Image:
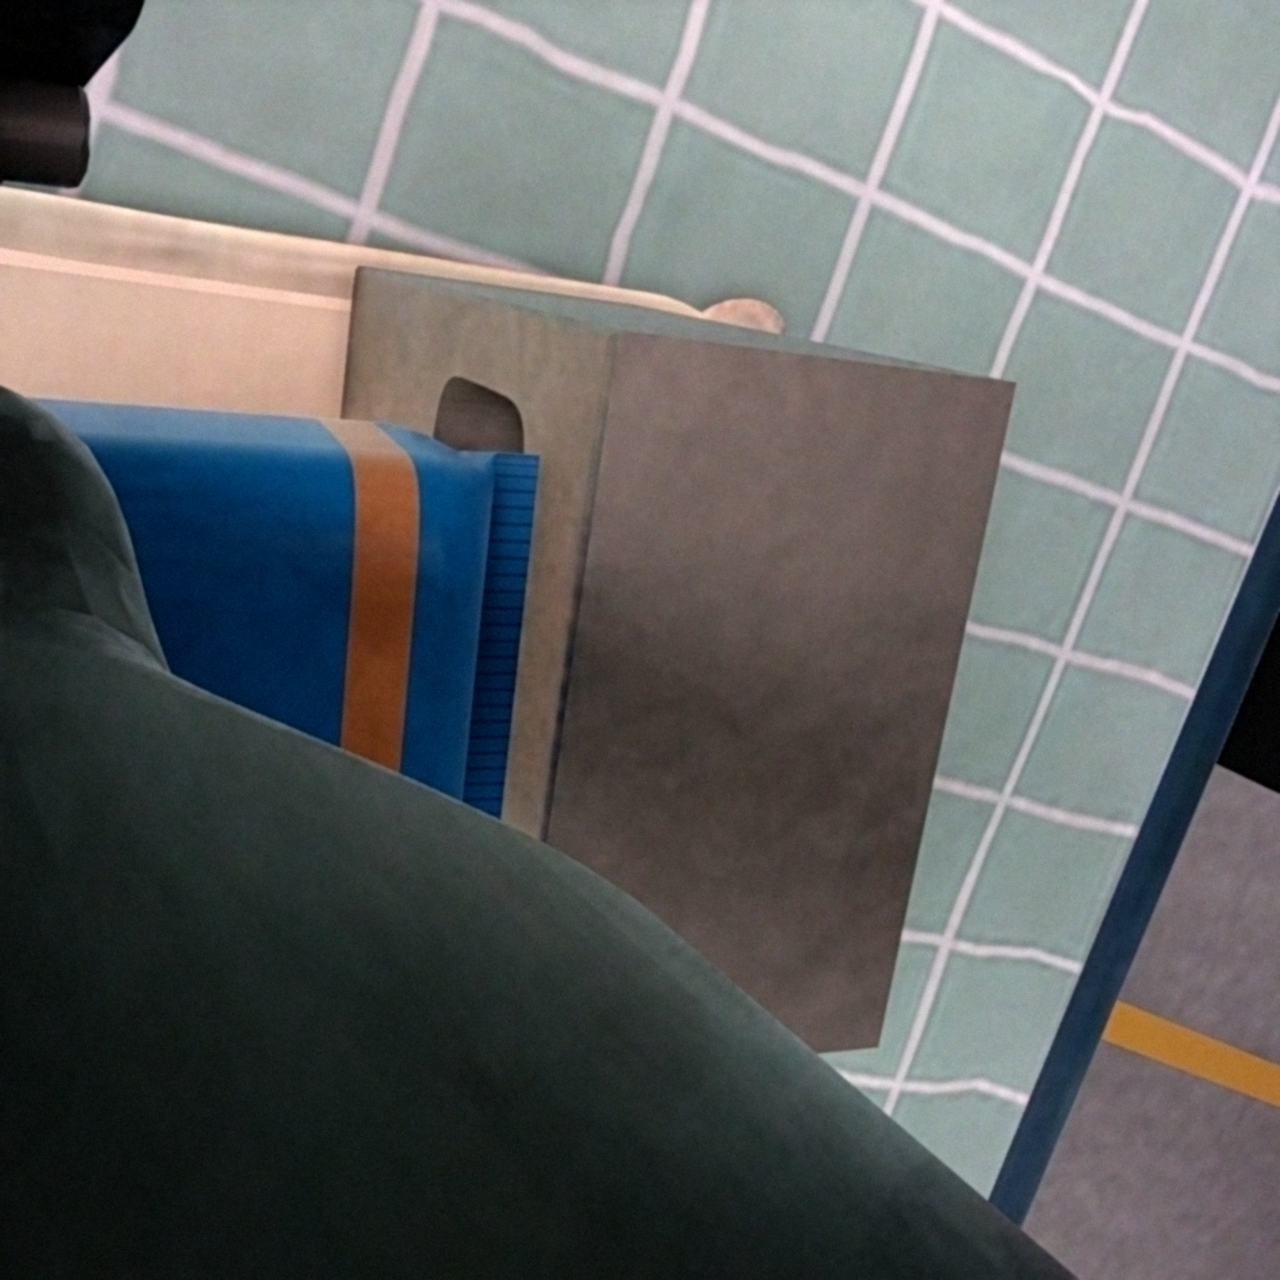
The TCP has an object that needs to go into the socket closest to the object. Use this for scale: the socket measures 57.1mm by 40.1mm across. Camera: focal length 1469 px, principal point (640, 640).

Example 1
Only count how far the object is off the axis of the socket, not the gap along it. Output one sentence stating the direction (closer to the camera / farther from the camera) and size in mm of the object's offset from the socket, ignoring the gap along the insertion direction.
The object is 35.6 mm closer to the camera.
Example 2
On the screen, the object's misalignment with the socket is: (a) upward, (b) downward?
(b) downward
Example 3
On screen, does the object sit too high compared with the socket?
No
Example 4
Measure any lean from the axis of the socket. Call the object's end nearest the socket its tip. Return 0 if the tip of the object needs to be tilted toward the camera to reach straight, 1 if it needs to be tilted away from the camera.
1
